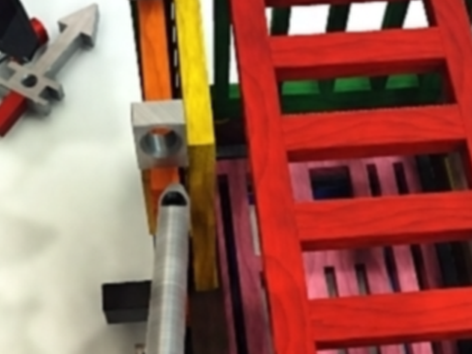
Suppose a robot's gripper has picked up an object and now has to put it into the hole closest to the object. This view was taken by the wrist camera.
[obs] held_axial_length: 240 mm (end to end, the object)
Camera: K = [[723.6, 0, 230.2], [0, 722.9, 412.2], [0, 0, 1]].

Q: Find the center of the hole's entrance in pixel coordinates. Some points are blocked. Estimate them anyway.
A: [161, 142]
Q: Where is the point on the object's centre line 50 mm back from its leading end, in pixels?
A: [166, 319]
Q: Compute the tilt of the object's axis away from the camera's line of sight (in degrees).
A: 33°
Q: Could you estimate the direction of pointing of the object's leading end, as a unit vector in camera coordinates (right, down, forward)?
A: [-0.01, -0.76, 0.65]
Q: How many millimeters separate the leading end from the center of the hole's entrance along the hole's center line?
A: 15.3 mm
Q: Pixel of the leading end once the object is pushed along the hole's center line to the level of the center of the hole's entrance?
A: [171, 142]
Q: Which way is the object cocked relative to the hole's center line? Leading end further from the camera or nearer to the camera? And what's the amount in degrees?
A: Further, 20°
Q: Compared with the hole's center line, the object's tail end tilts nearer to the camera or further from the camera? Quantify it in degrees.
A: Nearer, 20°
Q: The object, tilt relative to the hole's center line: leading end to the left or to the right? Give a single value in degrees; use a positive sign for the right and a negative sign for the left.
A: 5
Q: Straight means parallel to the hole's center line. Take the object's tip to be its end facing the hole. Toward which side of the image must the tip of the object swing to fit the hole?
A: Left
